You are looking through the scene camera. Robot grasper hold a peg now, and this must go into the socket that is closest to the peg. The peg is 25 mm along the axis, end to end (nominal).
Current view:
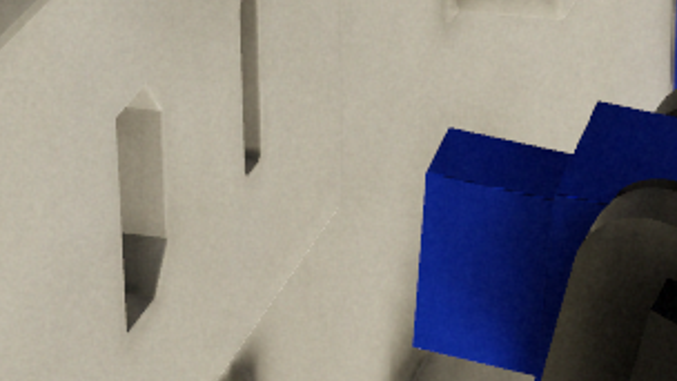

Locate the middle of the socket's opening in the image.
(144, 200)
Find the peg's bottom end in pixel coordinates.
(434, 230)
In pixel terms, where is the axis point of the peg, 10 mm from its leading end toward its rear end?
(564, 260)
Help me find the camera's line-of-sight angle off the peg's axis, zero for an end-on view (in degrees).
79.0°
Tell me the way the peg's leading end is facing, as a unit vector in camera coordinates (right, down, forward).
[-0.93, -0.22, 0.30]
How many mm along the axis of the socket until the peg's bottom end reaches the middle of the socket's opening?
25 mm
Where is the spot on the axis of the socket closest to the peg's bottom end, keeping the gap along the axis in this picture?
(450, 236)
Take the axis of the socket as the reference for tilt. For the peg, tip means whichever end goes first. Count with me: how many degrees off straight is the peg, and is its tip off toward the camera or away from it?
2.9 degrees, toward the camera.
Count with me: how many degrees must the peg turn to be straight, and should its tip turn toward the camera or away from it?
2.9 degrees, away from the camera.
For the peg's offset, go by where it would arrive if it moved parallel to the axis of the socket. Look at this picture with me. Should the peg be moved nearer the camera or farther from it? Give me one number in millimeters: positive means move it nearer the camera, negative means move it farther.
-5 mm
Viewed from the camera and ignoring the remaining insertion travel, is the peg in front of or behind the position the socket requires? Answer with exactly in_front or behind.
in_front
